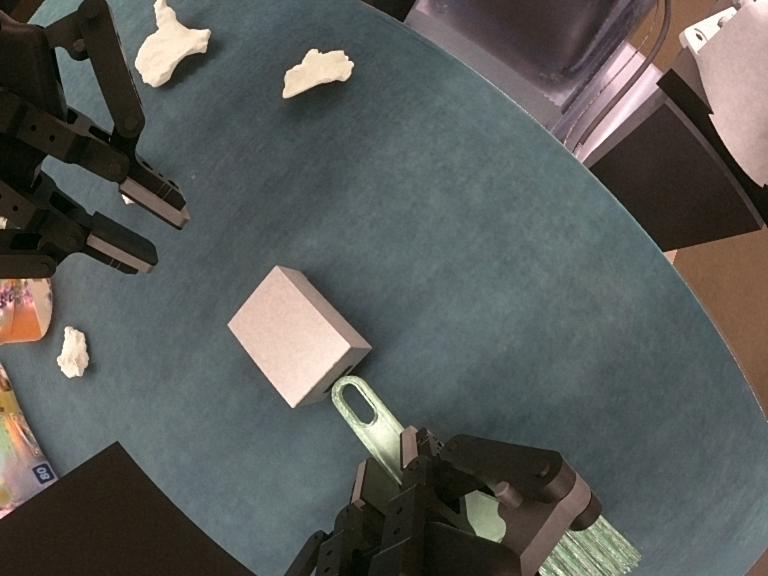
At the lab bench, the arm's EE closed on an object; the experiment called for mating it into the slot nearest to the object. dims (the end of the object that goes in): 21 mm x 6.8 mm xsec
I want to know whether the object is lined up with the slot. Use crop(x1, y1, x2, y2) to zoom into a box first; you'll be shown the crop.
crop(280, 350, 440, 510)
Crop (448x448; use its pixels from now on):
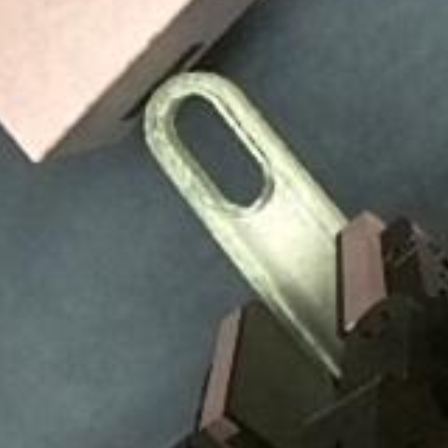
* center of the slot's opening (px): (162, 82)
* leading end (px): (166, 83)
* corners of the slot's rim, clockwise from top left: (192, 44), (206, 43), (134, 118), (118, 122)
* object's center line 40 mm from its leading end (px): (294, 246)
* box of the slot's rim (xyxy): [118, 43, 206, 122]
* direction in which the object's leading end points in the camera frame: [-0.62, -0.71, 0.34]
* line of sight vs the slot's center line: 77 degrees
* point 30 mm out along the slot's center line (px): (266, 193)
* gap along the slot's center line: 1.4 mm
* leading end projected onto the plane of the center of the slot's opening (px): (162, 78)
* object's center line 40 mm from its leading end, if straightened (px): (310, 233)
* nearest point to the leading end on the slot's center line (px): (167, 87)

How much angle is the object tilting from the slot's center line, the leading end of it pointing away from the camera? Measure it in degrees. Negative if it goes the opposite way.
1

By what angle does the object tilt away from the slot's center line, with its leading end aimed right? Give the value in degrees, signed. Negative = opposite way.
6

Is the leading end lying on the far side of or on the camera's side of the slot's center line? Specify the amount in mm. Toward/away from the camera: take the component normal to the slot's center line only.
Can't tell exactly from this view: somewhere between 11.0 mm to the camera's side and 0.0 mm. I'd look again from closer, or from another side.
